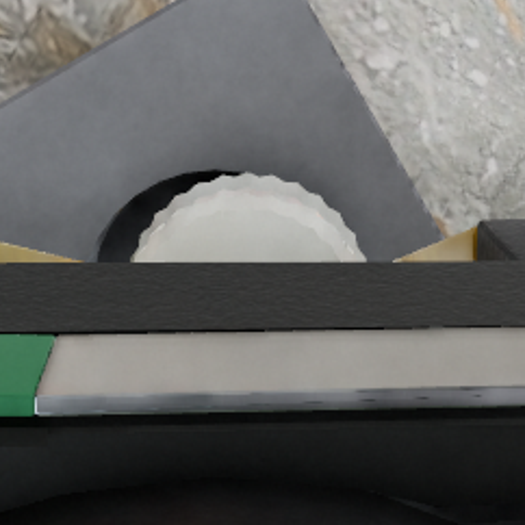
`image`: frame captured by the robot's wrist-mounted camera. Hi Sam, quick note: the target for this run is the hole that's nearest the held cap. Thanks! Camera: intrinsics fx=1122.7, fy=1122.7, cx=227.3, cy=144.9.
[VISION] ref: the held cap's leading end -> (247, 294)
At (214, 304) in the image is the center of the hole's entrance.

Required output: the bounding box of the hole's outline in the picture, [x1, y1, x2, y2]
[81, 169, 349, 437]
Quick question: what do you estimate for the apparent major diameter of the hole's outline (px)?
269 px
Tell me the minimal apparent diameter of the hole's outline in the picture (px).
264 px
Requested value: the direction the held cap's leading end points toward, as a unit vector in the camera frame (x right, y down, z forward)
[0.03, -0.02, 1.00]
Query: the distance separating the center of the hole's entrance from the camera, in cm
15.4 cm
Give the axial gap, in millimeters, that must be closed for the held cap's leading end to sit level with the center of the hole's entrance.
Hard to tell from nearly end-on: probably 0 to 14 mm. A look from the side would settle it.
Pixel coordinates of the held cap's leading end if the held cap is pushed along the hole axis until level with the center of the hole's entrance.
(247, 293)
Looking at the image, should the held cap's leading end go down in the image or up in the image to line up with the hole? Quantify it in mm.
down, 2 mm
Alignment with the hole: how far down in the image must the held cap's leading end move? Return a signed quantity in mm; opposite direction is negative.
2
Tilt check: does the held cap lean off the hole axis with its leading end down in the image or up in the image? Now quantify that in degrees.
down, 1 deg
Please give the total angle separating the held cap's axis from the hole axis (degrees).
1 deg
